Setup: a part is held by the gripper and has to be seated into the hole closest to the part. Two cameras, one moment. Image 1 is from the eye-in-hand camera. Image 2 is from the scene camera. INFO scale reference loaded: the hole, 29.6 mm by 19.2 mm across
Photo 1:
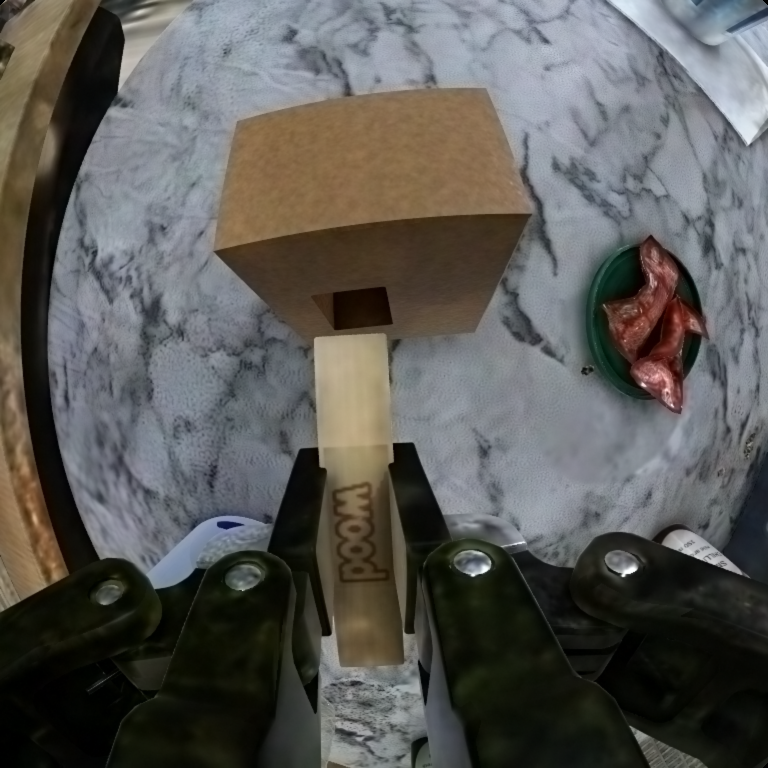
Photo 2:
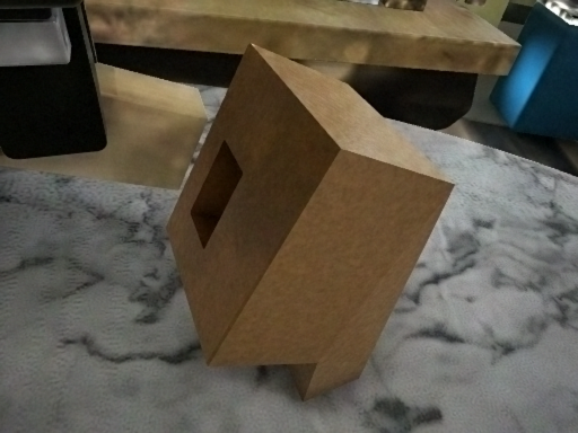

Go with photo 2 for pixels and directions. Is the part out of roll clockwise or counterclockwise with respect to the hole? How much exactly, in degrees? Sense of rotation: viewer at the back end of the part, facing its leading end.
clockwise, 7 degrees
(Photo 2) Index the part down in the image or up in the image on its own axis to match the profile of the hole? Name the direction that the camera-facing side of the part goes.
up
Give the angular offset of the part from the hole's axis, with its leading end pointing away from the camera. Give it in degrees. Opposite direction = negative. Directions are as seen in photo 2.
-3
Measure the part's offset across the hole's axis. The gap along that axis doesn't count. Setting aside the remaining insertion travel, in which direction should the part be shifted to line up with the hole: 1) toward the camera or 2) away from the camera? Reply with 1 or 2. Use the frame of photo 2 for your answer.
2
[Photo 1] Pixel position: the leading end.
(352,346)
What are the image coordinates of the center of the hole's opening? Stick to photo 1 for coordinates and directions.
(356,311)
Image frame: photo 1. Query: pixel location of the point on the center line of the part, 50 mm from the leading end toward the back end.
(365,556)
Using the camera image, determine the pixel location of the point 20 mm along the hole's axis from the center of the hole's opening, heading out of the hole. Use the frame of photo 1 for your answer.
(360,379)
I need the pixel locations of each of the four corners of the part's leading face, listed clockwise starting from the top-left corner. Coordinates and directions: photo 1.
(313,336), (386,332), (382,354), (327,357)
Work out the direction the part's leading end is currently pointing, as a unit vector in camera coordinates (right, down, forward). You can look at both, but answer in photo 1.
[-0.06, -0.99, 0.09]
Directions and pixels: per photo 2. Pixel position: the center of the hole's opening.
(214,194)
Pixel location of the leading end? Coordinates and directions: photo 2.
(188,140)
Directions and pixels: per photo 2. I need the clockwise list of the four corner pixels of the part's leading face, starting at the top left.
(198,87), (209,118), (179,191), (171,159)
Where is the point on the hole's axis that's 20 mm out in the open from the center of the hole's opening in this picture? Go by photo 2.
(151,182)
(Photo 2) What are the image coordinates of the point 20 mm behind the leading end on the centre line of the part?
(113,125)
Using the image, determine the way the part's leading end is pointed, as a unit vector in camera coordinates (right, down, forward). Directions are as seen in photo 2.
[0.85, 0.11, 0.52]
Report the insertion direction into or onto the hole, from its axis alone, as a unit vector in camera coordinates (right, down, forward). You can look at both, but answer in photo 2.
[0.81, 0.15, 0.57]
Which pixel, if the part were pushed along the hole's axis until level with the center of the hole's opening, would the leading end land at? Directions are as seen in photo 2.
(236,153)
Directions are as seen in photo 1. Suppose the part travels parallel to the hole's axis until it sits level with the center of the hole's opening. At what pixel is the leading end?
(349,288)
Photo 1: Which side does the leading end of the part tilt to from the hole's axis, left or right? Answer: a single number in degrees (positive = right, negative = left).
+1
